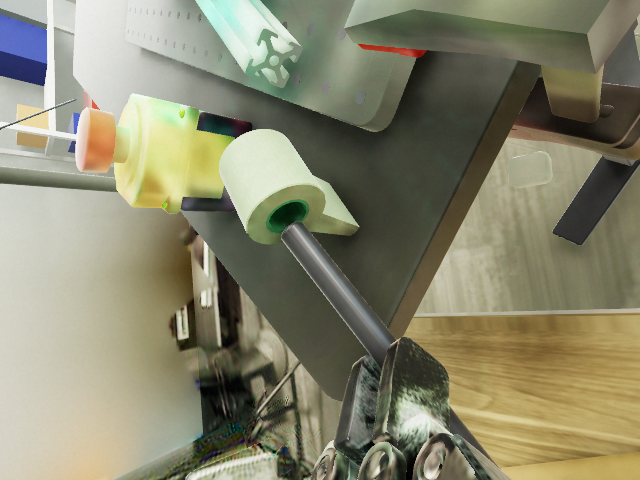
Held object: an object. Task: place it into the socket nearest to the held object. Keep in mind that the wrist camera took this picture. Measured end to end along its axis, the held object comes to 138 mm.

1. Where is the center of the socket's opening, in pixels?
(288, 216)

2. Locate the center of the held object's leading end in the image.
(290, 228)

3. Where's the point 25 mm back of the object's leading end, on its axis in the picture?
(327, 275)

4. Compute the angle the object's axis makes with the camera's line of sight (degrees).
70.5

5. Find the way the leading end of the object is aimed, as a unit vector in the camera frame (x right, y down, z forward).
[-0.61, -0.75, 0.25]

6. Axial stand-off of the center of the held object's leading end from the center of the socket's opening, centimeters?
0.3 cm

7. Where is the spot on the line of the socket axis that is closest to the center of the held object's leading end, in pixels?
(290, 221)

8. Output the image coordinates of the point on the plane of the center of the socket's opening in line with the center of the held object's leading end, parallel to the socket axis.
(287, 223)

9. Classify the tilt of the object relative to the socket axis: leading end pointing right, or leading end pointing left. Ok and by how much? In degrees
8.5 degrees left

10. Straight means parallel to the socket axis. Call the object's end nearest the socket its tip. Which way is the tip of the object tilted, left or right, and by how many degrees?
Left, 8.5 degrees

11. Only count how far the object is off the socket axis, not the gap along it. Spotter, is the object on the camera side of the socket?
No

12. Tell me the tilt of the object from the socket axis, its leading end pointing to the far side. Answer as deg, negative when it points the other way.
-13.3
